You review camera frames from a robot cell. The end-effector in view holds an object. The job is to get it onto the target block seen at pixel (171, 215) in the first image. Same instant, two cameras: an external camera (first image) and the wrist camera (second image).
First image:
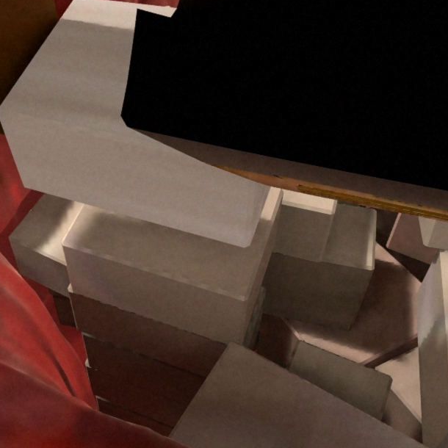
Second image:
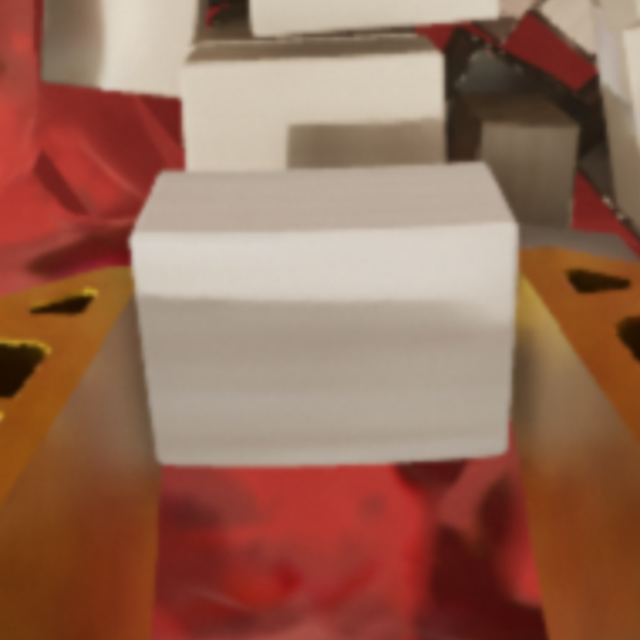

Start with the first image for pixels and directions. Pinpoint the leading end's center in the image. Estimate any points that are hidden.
x=158, y=151

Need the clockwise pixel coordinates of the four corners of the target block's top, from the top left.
x=112, y=147, x=286, y=187, x=247, y=301, x=58, y=243

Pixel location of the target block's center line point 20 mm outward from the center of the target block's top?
x=170, y=140

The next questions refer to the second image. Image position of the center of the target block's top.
x=315, y=156

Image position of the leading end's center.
x=326, y=278

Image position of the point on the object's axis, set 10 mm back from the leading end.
x=327, y=322

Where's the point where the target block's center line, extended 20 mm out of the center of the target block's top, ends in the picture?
x=317, y=202

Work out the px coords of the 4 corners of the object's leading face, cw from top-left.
x=158, y=169, x=487, y=159, x=481, y=370, x=178, y=379

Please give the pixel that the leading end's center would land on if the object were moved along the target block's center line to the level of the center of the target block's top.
x=322, y=209

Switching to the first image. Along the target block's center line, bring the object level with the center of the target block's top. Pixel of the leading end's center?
x=161, y=245

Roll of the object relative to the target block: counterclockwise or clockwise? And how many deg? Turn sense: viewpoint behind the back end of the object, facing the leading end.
1° clockwise

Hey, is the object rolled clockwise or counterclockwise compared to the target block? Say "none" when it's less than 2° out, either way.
none

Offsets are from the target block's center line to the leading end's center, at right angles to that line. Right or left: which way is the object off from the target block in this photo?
It's off to the left.

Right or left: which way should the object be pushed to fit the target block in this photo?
It should be pushed to the right.

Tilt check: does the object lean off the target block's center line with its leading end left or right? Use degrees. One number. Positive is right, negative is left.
+2

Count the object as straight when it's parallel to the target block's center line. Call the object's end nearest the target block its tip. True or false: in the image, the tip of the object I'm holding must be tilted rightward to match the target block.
False

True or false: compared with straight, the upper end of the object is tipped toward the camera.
True

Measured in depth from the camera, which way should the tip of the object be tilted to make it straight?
Toward the camera

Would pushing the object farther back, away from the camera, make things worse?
No

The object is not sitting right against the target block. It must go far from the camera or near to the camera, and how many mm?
Far from the camera, by 7.3 mm.
